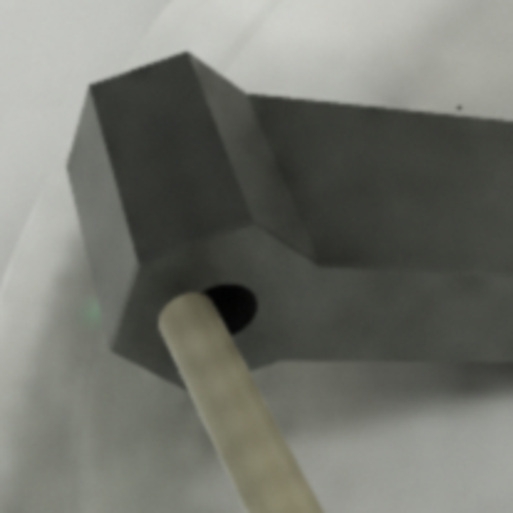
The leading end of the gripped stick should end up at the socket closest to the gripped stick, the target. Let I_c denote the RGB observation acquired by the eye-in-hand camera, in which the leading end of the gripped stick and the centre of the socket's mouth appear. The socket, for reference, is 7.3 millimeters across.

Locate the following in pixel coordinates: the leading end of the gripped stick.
[184, 312]
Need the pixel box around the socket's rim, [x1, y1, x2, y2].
[184, 284, 257, 339]
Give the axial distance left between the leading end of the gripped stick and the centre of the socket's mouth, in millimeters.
2
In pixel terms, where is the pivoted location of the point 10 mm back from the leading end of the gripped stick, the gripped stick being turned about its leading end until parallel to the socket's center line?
[209, 394]
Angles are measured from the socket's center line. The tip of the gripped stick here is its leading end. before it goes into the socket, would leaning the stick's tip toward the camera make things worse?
no
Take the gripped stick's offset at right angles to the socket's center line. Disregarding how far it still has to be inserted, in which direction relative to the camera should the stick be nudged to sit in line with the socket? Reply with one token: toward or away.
away
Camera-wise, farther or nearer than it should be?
Nearer
